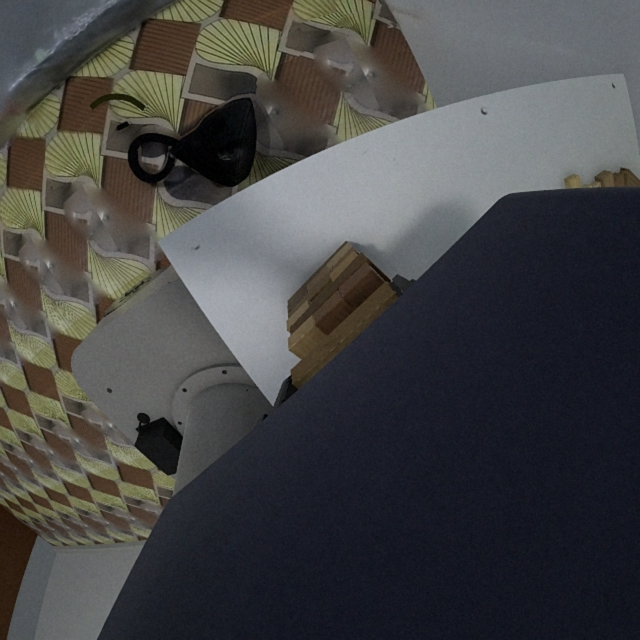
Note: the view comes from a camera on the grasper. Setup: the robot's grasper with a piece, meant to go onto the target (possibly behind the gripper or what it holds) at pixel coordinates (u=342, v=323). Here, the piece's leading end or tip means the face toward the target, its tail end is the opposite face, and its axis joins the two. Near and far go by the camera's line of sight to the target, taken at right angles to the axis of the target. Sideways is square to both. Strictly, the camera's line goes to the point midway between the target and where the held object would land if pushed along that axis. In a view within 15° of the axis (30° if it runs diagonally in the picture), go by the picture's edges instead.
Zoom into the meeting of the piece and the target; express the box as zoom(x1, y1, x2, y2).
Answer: zoom(250, 240, 450, 440)
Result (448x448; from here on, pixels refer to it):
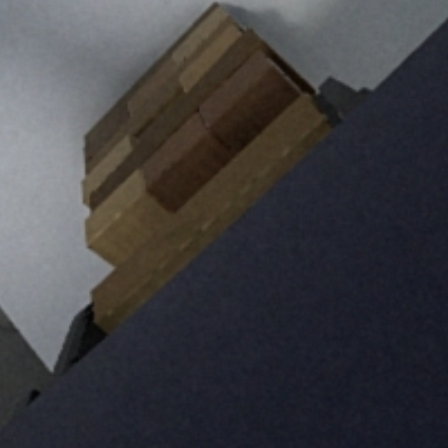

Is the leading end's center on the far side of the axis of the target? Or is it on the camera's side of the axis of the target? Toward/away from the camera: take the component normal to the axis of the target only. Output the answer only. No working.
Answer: Camera's side

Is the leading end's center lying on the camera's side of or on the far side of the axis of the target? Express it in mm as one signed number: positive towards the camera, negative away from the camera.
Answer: +1.6

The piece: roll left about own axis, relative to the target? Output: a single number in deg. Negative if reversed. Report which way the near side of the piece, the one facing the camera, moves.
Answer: -1

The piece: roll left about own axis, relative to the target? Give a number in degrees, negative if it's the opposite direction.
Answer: -1

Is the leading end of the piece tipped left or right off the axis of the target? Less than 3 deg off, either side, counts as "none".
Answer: none

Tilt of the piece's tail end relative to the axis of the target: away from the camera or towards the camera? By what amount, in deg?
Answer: Away, 1 deg
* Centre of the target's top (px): (207, 187)
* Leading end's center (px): (224, 223)
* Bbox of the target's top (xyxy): [143, 128, 269, 241]
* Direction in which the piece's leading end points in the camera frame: [-0.13, -0.47, 0.87]
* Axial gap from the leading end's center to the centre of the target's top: 20.9 mm
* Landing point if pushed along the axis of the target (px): (207, 181)
